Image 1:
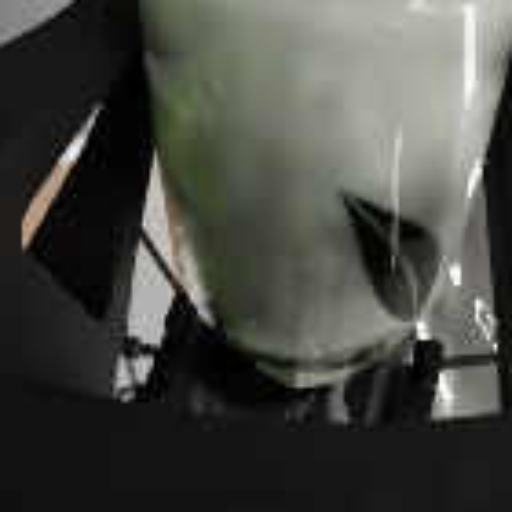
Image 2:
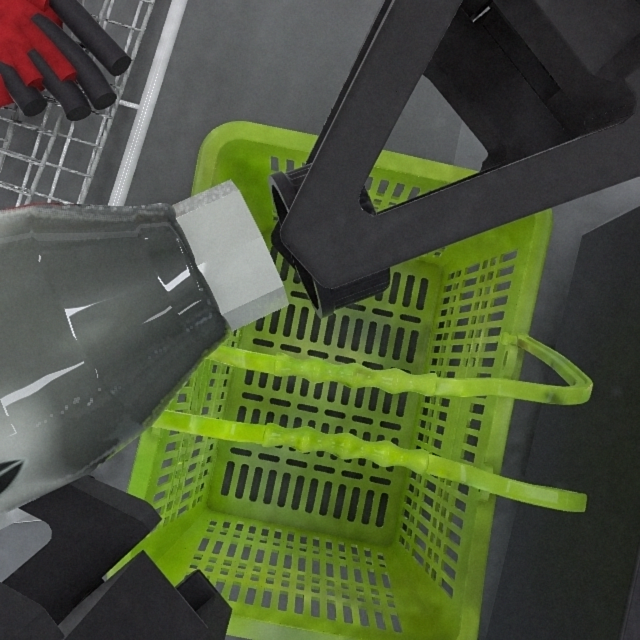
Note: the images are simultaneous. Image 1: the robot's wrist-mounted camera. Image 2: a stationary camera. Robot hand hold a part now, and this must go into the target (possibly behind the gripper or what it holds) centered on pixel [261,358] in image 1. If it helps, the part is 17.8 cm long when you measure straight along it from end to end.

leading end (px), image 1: (306, 344)
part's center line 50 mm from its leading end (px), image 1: (313, 235)
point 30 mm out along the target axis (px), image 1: (260, 297)
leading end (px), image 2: (260, 242)
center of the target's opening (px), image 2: (295, 247)
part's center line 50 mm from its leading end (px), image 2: (21, 350)
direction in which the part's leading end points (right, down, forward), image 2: [0.90, -0.42, 0.08]
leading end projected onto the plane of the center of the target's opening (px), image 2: (293, 230)
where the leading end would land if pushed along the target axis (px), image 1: (305, 356)
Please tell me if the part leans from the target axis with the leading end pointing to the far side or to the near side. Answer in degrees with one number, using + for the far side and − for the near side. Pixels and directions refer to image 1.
4.2
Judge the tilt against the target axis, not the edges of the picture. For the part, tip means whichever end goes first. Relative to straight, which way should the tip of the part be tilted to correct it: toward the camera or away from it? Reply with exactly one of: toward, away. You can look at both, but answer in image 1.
toward
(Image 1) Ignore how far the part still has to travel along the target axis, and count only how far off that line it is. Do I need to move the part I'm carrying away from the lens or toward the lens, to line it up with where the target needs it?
I need to move it toward the lens.
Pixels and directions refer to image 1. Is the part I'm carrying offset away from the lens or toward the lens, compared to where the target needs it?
It's offset away from the lens.
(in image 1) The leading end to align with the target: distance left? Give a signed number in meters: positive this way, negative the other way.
0.010
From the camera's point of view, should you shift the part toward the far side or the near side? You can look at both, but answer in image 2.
The far side
